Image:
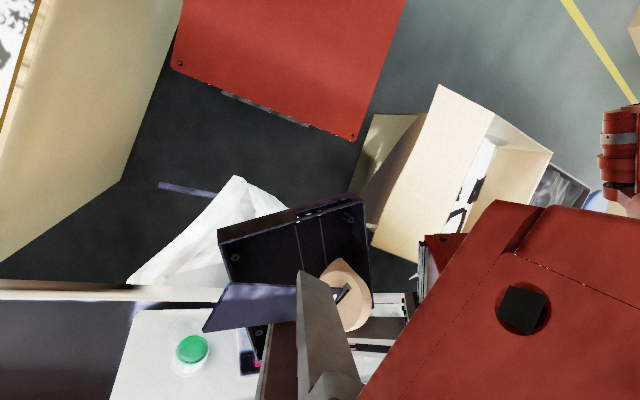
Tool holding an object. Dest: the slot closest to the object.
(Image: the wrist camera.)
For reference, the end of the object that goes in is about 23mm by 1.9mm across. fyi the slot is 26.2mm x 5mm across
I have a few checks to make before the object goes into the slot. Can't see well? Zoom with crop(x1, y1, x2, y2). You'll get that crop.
crop(250, 240, 360, 350)
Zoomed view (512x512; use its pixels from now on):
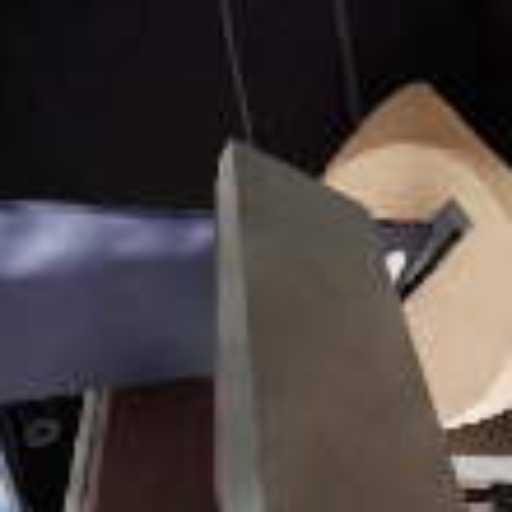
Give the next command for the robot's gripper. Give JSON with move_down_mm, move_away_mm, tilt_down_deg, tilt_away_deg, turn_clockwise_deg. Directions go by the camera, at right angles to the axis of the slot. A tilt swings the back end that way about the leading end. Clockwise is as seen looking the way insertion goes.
{"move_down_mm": -0.6, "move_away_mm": -0.1, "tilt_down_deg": -1, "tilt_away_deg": 0, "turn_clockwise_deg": 12}
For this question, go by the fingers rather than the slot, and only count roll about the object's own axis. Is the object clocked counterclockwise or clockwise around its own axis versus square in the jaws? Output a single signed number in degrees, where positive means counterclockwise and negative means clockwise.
5
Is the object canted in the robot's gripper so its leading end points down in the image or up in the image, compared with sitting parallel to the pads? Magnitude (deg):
down, 4°
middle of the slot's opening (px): (399, 281)
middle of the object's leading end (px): (398, 285)
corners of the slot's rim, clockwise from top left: (442, 210), (462, 234), (356, 353), (338, 327)
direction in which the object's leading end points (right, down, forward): [0.51, 0.30, 0.80]
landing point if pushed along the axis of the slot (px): (399, 285)
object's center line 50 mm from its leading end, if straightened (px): (214, 290)
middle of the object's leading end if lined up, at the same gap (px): (399, 281)
